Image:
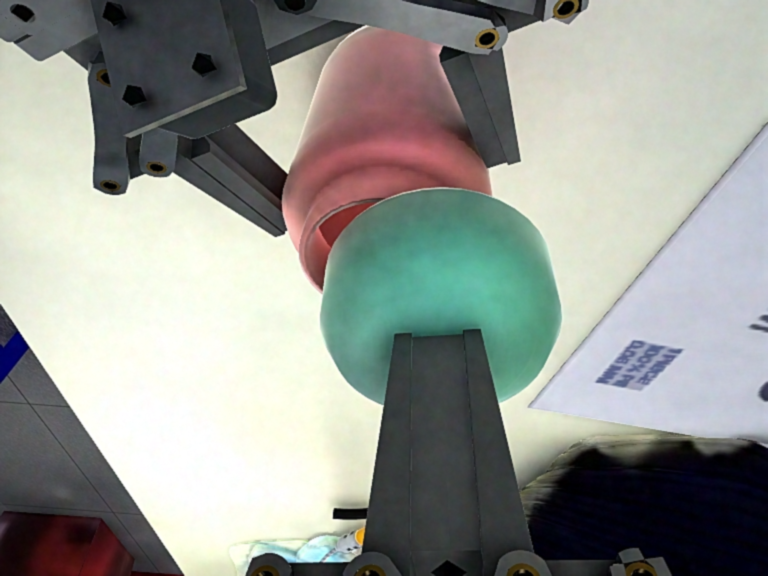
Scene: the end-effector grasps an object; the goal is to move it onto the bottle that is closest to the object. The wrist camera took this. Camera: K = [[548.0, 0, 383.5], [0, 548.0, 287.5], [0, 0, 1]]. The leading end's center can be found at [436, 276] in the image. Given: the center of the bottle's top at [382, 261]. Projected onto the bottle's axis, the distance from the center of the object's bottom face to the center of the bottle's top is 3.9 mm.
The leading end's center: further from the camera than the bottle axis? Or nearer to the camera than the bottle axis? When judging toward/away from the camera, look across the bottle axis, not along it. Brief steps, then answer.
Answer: Leading end at [436, 276], bottle at [382, 261]
Gap along the axis ≈ 3.9 mm
Pushed straight on, it lands at [436, 268]
Its miss has a component of 4.4 px further from the camera
Scale that way ≈ 2.14 px/mm
Offset = 4.4 / 2.14 = 2.1 mm
Final answer: Further
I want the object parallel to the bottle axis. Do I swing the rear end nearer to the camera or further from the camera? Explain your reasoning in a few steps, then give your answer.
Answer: If it were straight, the object would be seen about 44° from end-on
It's seen about 41° from end-on
Its rear end leans 44 - 41 = 3° nearer to the camera, so its leading end points further from the camera
Final answer: Further
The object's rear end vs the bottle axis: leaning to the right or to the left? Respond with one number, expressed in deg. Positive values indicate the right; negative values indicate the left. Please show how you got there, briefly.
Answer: Leading end at [436, 276]
20 mm back along its center line: [438, 318]
If it were straight, that would be at [437, 321]
The difference has a component of 0.7 px to the right
At about 3.24 px/mm, that's 0.7 / 3.24 = 0.2 mm
Its rear end leans asin(0.2 / 20) = 1° that way, so its leading end points to the left
Final answer: 1
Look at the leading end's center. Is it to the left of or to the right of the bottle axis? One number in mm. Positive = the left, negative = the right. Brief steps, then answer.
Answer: Leading end at [436, 276], bottle at [382, 261]
Gap along the axis ≈ 3.9 mm
Pushed straight on, it lands at [436, 268]
Its miss has a component of 54.2 px to the right
Scale that way ≈ 2.94 px/mm
Offset = 54.2 / 2.94 = 18.4 mm
Final answer: -18.4
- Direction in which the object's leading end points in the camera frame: [0.05, -0.67, 0.74]
